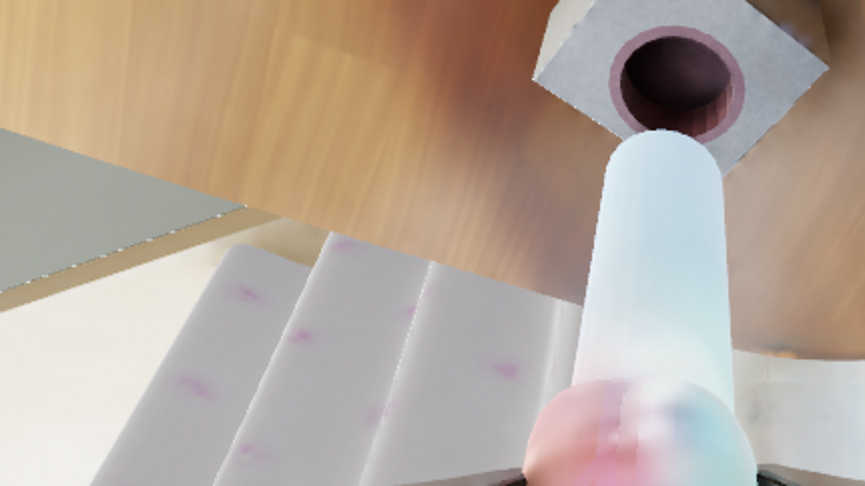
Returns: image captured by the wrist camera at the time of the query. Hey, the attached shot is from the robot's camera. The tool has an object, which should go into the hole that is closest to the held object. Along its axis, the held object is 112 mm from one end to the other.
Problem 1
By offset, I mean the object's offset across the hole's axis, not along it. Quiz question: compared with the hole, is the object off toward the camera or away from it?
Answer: Away from it
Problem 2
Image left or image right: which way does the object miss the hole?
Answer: Image left
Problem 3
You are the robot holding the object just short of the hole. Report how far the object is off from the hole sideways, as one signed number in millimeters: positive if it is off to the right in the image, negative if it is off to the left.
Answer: -1.7 mm
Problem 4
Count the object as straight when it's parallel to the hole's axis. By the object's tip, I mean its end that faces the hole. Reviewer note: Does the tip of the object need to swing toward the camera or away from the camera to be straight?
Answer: The tip needs to swing 6° toward the camera.
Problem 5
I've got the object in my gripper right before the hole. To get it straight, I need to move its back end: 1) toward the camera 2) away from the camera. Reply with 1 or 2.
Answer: 2
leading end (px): [664, 180]
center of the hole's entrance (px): [677, 89]
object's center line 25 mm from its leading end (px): [660, 241]
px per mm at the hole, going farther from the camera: 4.0
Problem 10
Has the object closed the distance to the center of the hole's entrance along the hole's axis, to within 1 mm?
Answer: no
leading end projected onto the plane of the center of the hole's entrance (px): [668, 112]
